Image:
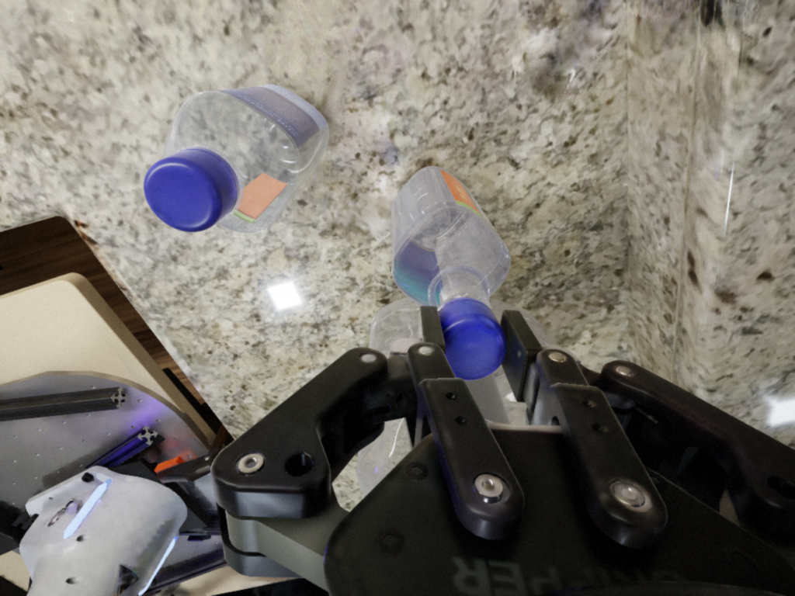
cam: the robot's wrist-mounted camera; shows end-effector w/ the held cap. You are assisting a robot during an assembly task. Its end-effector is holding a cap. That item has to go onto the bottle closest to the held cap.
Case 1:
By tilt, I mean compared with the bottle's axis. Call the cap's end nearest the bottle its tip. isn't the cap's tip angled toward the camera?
no
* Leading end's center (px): (462, 328)
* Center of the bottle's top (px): (465, 312)
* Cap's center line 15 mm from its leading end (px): (468, 342)
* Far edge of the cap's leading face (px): (471, 357)
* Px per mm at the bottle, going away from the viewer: 1.7
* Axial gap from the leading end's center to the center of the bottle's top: 11.7 mm
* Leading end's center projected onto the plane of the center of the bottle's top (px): (458, 315)
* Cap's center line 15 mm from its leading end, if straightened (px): (468, 348)
